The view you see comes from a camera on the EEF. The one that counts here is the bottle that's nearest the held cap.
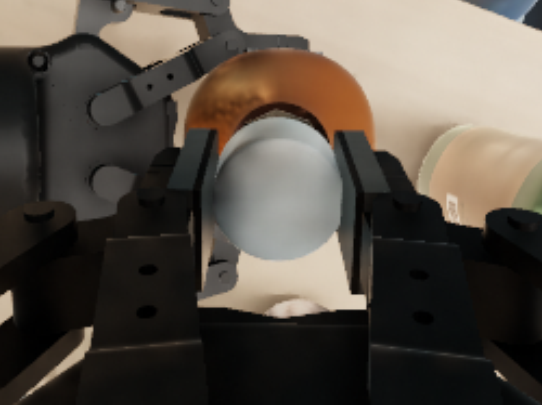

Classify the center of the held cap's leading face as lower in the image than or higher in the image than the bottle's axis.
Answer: Lower
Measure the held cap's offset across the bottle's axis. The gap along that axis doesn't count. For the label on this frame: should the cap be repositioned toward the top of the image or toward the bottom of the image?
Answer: Top
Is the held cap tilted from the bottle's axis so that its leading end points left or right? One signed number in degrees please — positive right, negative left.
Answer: -0.5
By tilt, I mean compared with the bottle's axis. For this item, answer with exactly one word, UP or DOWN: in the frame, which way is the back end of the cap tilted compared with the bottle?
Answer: DOWN
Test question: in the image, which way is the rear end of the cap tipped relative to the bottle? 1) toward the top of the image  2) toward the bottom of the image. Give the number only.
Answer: 2
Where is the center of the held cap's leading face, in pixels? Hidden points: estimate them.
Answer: [277, 173]
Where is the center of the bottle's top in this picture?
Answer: [278, 157]
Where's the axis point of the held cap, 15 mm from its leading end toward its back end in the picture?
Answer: [278, 199]
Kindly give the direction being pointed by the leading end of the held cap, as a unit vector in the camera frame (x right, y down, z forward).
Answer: [0.02, -0.24, 0.97]
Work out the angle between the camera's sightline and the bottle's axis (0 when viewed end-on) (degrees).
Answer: 5.1°
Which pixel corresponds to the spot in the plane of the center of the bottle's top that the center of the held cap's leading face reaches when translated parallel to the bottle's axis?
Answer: [277, 170]
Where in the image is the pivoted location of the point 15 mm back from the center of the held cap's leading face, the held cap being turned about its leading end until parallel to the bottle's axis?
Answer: [277, 181]
